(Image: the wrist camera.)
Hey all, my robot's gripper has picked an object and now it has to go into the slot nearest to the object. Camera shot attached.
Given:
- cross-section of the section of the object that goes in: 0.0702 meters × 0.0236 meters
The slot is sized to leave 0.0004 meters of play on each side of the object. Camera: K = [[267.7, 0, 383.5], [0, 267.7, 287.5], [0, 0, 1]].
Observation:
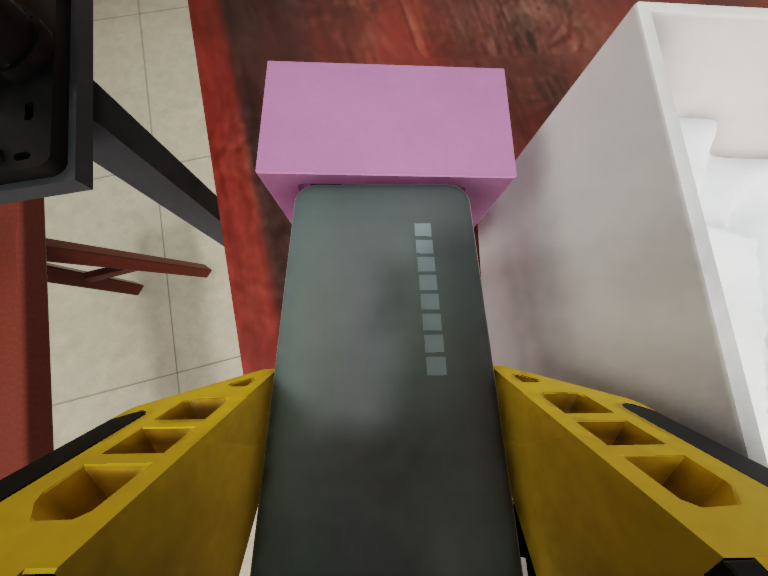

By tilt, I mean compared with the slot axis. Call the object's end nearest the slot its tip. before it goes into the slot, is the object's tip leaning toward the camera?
no
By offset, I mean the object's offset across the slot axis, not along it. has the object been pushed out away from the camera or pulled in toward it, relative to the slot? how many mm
pulled in toward the camera, 3.2 mm
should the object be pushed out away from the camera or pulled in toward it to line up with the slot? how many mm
pushed out away from the camera, 3.2 mm
